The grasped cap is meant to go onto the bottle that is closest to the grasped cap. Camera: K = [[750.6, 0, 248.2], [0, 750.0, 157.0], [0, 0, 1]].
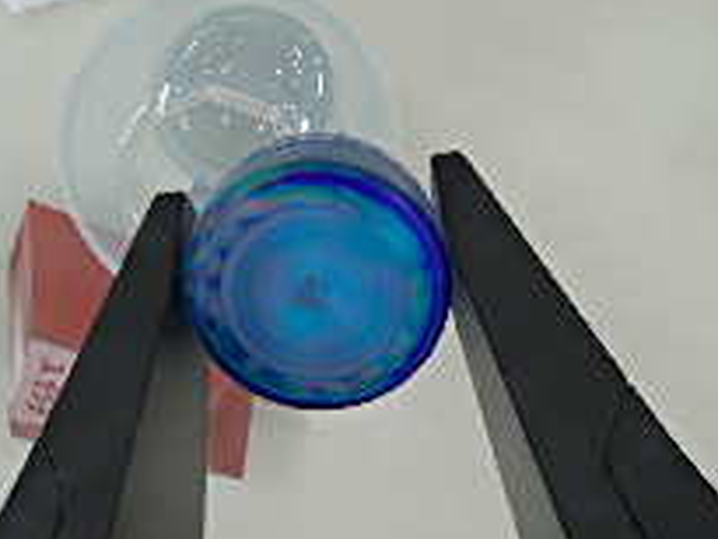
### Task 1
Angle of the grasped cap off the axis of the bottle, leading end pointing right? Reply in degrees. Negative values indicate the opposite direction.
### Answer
+5
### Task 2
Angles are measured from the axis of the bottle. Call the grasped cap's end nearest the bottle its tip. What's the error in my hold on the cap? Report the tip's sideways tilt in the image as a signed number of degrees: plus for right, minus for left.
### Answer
5°
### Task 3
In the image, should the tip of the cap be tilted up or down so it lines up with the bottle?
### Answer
down
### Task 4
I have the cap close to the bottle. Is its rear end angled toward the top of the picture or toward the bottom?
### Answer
Bottom
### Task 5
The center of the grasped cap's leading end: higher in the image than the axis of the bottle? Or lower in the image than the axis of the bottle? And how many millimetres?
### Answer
7 mm lower
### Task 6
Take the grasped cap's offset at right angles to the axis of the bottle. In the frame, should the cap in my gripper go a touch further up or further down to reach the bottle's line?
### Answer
up
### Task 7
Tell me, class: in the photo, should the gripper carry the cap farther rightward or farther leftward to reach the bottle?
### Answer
It should carry it farther leftward.
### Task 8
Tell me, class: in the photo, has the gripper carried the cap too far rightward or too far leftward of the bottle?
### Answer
It has carried it too far rightward.
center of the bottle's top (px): (211, 186)
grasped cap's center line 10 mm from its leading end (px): (315, 276)
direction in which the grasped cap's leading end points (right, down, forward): [0.12, -0.25, 0.96]
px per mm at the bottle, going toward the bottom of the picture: 6.9
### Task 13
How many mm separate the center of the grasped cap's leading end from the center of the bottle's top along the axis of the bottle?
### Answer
Hard to tell from nearly end-on: probably 3 to 15 mm. A side view would settle it.
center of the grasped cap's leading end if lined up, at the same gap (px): (208, 194)
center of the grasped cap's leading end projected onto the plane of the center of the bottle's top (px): (315, 237)
